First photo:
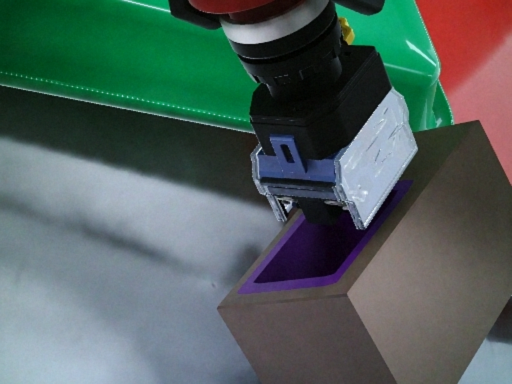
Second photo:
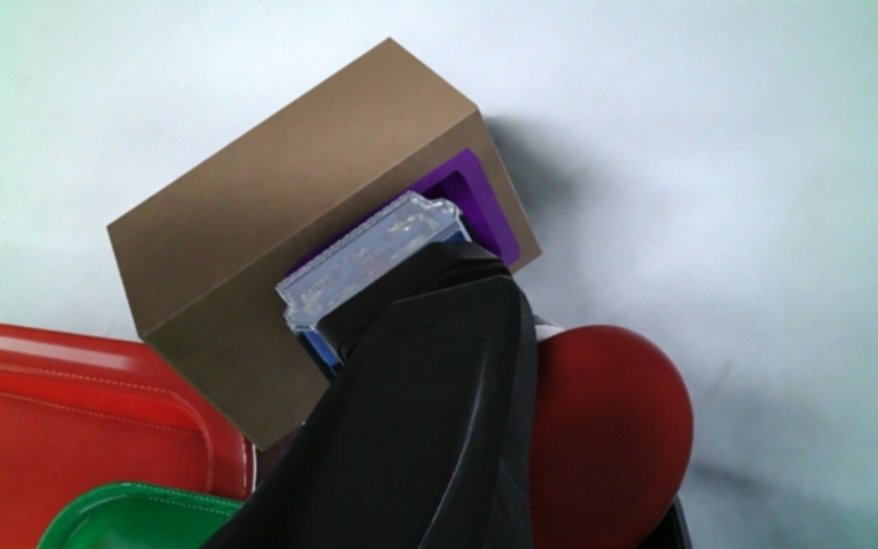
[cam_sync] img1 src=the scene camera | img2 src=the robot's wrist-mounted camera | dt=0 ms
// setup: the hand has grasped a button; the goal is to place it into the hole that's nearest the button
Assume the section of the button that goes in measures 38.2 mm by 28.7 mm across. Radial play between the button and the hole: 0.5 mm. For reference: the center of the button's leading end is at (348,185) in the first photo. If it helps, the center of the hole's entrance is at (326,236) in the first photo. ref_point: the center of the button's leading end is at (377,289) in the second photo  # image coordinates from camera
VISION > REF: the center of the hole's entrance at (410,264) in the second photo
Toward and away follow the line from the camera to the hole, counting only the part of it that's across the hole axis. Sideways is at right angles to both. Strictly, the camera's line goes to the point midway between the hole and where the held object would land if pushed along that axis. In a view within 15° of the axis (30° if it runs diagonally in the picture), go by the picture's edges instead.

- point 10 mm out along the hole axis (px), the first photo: (310,206)
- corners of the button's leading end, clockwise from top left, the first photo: (333,144), (419,149), (365,230), (277,221)
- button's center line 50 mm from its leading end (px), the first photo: (285,34)
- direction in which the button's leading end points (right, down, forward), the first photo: [0.35, 0.75, 0.55]
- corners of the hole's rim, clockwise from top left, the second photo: (303,272), (458,165), (504,257), (366,354)
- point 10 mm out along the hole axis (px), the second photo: (430,288)
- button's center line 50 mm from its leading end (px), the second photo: (497,396)
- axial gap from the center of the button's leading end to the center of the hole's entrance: 9.3 mm
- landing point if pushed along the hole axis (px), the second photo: (360,266)
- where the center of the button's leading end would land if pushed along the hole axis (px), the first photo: (363,213)
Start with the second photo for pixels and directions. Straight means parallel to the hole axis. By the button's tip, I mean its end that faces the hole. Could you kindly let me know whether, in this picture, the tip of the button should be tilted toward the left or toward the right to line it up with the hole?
The tip should be tilted toward the right.
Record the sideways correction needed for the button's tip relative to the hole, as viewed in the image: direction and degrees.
Right, 6.8°
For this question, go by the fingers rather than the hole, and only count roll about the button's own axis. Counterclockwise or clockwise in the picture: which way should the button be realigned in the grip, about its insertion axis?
counterclockwise
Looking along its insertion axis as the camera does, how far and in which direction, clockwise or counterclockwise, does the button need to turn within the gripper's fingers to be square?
It needs to turn 7.2° counterclockwise in the fingers.
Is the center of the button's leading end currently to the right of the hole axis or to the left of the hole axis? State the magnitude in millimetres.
left, 8.8 mm
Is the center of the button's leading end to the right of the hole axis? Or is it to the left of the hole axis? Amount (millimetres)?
left, 8.8 mm
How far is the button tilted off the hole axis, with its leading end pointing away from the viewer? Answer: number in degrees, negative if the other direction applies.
+12.0
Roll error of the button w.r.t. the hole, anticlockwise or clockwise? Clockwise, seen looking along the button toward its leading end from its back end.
clockwise
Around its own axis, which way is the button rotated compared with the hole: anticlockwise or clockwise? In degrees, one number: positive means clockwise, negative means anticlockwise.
+2.3
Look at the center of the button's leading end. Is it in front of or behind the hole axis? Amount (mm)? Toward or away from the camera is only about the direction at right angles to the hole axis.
in front, 8.1 mm
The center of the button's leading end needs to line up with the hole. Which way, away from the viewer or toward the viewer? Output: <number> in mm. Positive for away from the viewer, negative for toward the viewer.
+8.1
